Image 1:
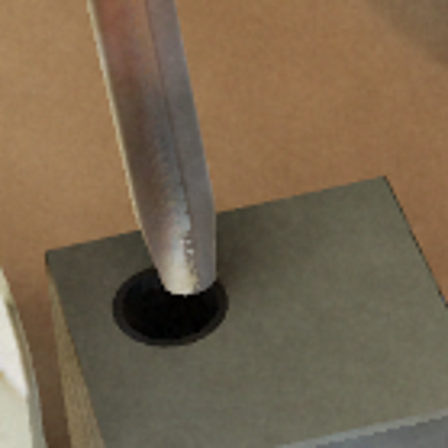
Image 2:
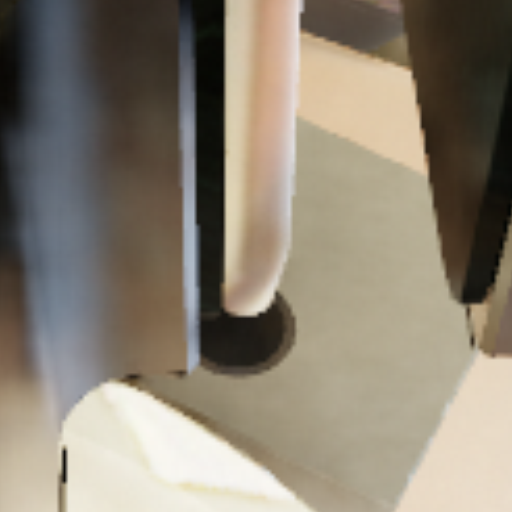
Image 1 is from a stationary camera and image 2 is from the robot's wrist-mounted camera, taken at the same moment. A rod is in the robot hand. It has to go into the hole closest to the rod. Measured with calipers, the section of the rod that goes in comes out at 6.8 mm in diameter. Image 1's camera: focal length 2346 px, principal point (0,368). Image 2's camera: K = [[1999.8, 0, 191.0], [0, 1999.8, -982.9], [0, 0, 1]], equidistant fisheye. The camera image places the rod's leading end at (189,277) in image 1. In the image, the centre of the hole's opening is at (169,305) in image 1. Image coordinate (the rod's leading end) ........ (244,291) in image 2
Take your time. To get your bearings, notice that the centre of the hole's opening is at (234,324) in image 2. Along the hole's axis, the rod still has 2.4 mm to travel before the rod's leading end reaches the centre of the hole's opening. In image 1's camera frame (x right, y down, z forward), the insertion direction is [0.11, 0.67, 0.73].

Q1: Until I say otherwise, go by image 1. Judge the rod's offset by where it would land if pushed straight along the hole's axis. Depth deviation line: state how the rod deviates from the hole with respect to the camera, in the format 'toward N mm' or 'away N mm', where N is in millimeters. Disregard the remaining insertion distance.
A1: away 0.9 mm

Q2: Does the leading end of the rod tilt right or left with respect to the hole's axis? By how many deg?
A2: Right, 6°

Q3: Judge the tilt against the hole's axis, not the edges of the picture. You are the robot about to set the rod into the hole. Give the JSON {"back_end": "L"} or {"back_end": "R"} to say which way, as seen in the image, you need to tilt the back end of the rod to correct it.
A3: {"back_end": "R"}

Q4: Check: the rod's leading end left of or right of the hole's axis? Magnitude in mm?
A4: Right, 1.9 mm

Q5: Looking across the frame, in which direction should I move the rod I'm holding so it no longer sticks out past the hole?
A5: To the left.

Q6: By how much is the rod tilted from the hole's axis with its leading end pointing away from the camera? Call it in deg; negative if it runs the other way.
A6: -7

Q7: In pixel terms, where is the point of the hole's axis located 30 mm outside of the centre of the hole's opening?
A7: (146,44)

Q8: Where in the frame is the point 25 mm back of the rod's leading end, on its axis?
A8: (139,41)

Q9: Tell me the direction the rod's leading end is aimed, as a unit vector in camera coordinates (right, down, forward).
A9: [0.21, 0.75, 0.63]

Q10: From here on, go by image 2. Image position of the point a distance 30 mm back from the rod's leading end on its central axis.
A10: (248,96)

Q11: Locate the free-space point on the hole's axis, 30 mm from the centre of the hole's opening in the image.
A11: (304,137)

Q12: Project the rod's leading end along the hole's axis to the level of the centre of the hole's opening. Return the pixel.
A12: (240,304)

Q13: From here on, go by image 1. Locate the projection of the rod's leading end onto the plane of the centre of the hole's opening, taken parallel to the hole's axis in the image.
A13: (190,296)

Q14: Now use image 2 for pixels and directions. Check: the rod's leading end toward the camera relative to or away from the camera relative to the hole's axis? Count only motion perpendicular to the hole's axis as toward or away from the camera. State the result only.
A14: Away
